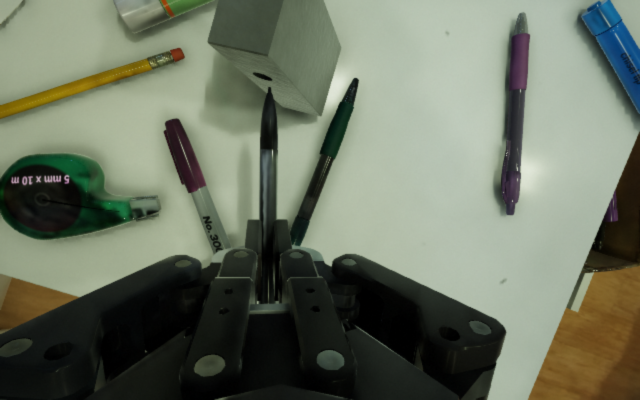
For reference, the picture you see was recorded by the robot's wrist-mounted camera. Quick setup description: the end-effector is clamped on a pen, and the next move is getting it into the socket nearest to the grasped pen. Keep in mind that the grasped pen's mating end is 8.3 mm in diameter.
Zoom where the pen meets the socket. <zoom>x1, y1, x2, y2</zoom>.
<zoom>200, 30, 320, 150</zoom>
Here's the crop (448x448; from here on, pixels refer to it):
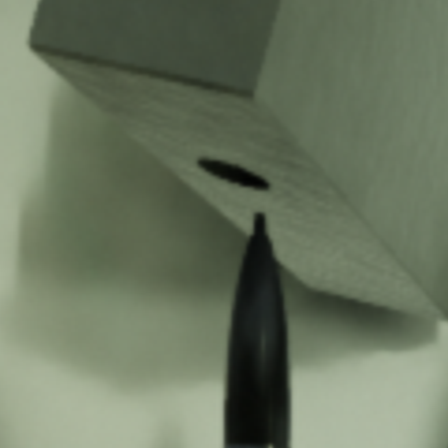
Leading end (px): (260, 213)
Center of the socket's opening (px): (233, 174)
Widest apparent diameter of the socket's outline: 78 px
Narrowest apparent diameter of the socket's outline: 18 px
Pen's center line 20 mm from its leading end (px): (258, 378)
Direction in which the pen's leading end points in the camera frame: [0.03, -0.99, -0.10]
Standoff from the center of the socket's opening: 5.7 mm
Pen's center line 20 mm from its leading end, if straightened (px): (215, 370)
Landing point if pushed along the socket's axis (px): (272, 169)

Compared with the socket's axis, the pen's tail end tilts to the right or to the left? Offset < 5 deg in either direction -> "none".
Right

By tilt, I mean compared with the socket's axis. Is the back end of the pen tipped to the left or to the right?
right

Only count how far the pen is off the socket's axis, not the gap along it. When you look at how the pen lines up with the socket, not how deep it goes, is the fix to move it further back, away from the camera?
Yes

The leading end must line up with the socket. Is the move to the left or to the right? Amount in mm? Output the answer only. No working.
Left, 4.5 mm

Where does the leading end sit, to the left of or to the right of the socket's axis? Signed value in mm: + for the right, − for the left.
+4.5
